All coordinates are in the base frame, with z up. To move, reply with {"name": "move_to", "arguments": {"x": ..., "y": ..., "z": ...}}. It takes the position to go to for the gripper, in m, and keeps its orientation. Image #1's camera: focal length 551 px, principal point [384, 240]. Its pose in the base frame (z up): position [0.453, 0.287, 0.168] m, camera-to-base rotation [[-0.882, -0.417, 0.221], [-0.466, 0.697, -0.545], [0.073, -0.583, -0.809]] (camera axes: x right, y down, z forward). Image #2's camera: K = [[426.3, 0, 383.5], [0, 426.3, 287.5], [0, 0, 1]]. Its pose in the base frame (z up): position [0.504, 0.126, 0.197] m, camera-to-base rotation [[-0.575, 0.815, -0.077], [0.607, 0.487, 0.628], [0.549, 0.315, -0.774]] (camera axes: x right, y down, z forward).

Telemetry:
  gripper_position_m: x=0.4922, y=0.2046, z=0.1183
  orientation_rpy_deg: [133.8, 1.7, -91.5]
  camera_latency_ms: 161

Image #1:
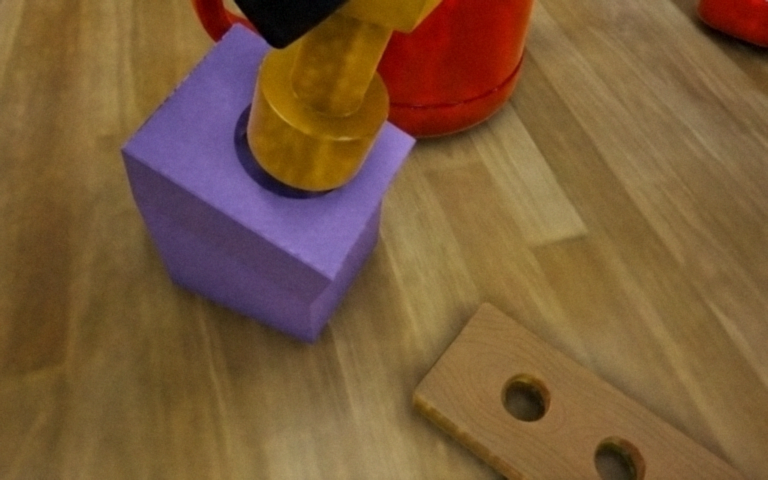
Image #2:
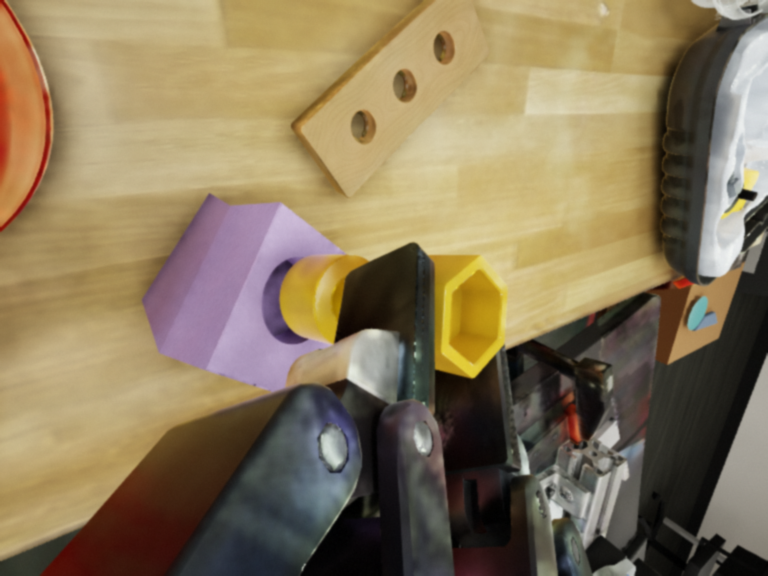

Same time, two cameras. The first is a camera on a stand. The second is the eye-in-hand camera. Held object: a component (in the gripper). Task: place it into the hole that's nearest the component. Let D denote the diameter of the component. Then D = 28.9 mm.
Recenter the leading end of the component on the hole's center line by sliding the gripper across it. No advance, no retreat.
{"name": "move_to", "arguments": {"x": 0.4948, "y": 0.2035, "z": 0.1194}}
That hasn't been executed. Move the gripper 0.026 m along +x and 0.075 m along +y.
{"name": "move_to", "arguments": {"x": 0.5182, "y": 0.2796, "z": 0.1183}}
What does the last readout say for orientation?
[133.8, 1.7, -91.5]
